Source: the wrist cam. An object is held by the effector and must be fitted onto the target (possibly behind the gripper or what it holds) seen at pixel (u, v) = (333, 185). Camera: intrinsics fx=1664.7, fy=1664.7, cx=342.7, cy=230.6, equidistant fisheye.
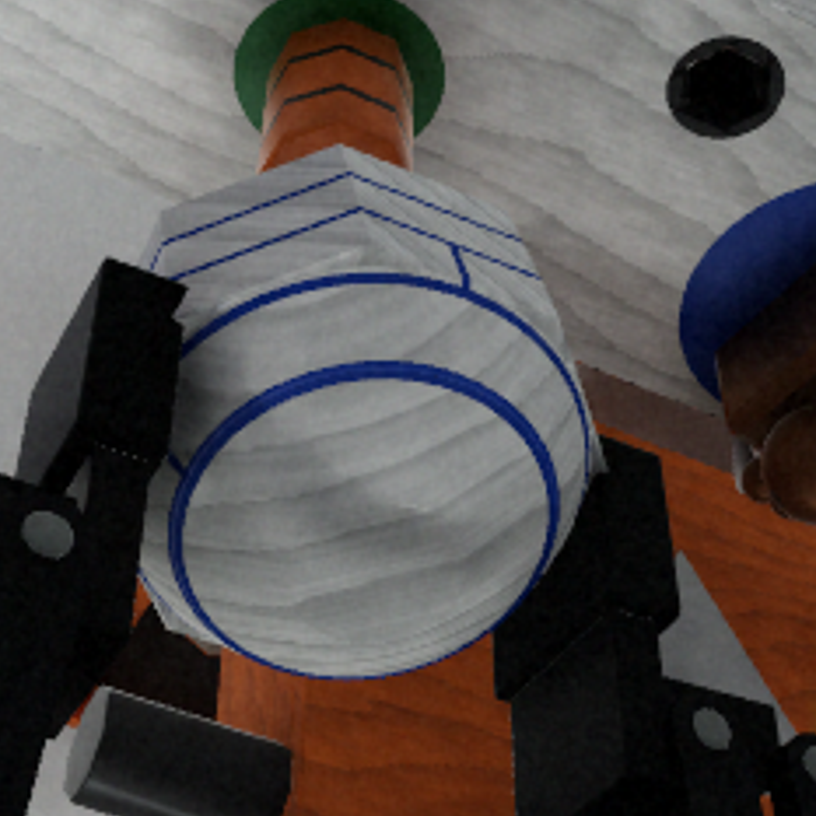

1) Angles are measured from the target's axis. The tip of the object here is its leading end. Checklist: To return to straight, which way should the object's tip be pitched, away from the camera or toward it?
The tip should be pitched 12° toward the camera.

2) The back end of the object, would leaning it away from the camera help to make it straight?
Yes

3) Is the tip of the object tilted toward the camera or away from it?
away

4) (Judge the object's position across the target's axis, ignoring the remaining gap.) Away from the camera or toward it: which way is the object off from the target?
toward

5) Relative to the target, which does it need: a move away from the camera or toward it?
away

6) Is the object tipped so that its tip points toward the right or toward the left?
Its tip points toward the left.

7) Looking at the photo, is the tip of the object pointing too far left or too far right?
It's pointing too far left.
